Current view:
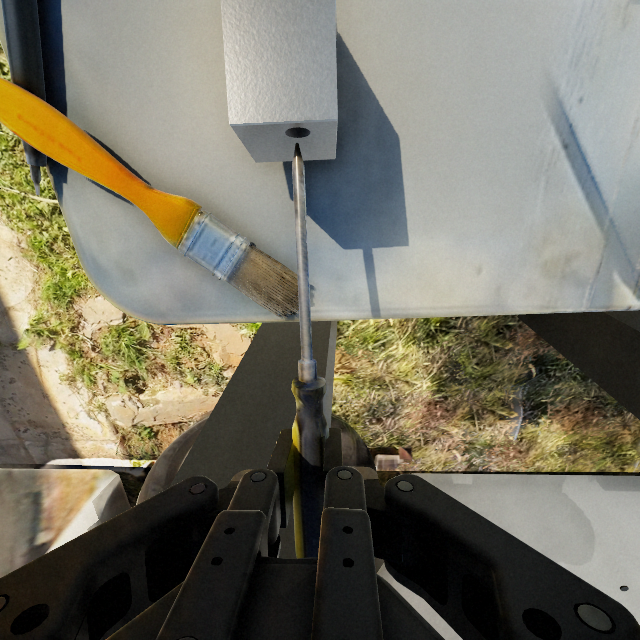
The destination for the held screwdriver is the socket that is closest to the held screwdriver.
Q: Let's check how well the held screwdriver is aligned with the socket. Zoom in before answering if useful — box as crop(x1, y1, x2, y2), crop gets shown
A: crop(250, 100, 360, 210)
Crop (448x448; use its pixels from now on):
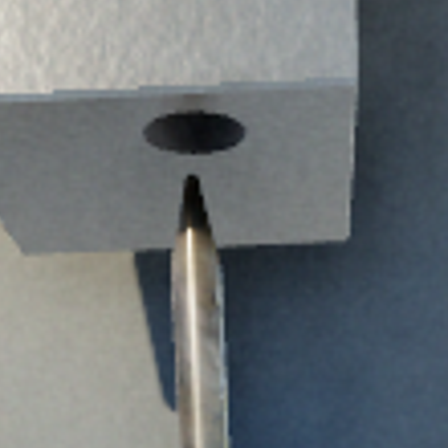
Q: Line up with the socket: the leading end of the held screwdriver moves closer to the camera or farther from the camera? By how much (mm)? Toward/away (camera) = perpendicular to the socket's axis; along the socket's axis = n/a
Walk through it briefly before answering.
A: Leading end at (191, 176), socket at (194, 133)
Gap along the axis ≈ 1.6 mm
Pushed straight in, it lands at (191, 158)
Its miss has a component of 24.5 px farther from the camera
Scale that way ≈ 4.37 px/mm
Offset = 24.5 / 4.37 = 5.6 mm
So: closer, 5.6 mm
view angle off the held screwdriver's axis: 72°
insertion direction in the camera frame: [-0.03, -0.99, -0.15]
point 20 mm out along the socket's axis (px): (204, 371)
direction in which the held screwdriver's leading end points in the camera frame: [-0.03, -0.99, -0.17]
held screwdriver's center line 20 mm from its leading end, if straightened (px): (201, 402)
